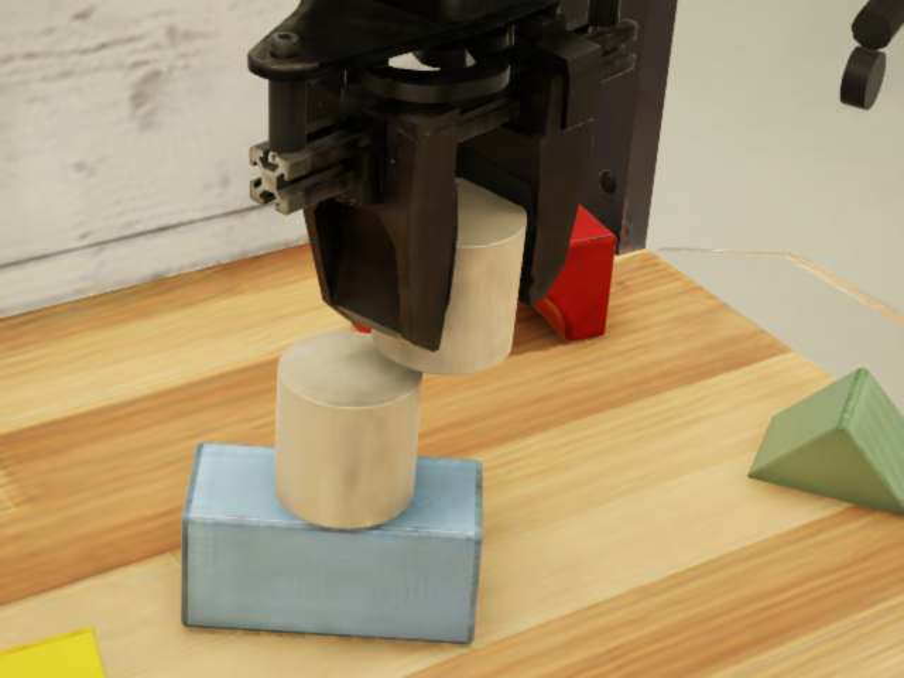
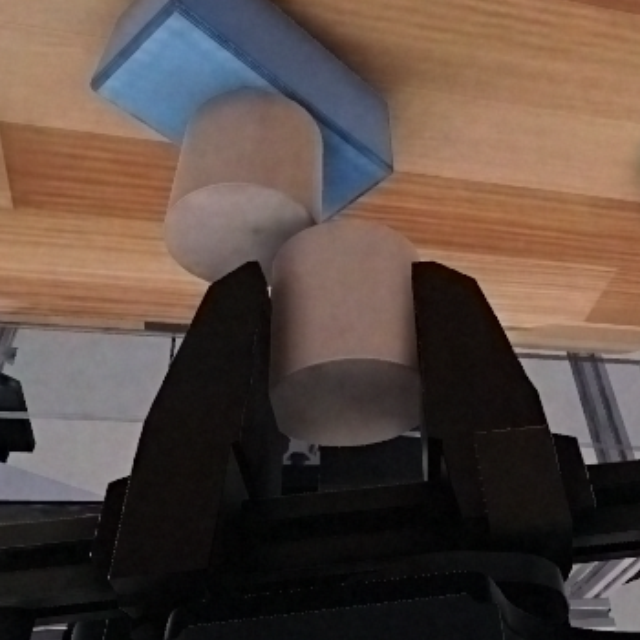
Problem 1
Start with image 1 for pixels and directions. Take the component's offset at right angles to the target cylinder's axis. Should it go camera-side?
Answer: Yes.
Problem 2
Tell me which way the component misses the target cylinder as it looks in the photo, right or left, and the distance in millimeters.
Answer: Right, 18 millimeters
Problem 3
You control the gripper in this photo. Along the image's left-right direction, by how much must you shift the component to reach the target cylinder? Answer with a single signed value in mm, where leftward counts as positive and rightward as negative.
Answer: +18 mm
